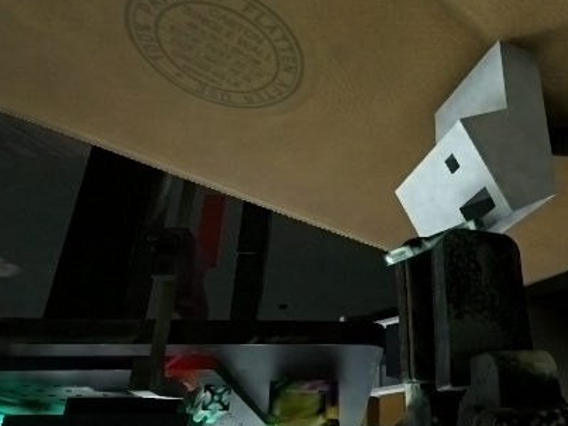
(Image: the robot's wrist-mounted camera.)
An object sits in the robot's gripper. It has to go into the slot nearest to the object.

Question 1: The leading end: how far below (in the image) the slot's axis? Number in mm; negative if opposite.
4.0

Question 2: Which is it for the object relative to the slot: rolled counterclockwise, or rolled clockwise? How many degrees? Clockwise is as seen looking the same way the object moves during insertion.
clockwise, 11°

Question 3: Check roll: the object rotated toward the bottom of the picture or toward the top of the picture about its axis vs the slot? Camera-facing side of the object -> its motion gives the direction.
down

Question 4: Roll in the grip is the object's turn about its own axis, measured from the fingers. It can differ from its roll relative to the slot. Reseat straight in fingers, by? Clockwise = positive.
-11°

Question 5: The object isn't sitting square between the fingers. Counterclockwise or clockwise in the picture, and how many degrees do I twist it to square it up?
Counterclockwise, 11°

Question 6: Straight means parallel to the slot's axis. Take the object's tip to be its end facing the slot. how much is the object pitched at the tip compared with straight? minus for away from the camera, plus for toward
+6°

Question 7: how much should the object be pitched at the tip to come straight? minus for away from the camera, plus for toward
-6°

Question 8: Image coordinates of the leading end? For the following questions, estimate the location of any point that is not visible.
(472, 225)

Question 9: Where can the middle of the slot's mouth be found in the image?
(477, 207)

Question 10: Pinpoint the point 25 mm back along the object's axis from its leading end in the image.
(393, 257)

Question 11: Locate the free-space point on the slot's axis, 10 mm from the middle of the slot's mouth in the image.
(450, 217)

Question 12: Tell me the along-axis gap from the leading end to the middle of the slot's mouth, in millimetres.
4.1 mm

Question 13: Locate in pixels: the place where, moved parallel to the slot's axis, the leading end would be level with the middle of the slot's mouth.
(483, 221)

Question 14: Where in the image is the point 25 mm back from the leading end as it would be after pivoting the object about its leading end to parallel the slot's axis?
(399, 255)
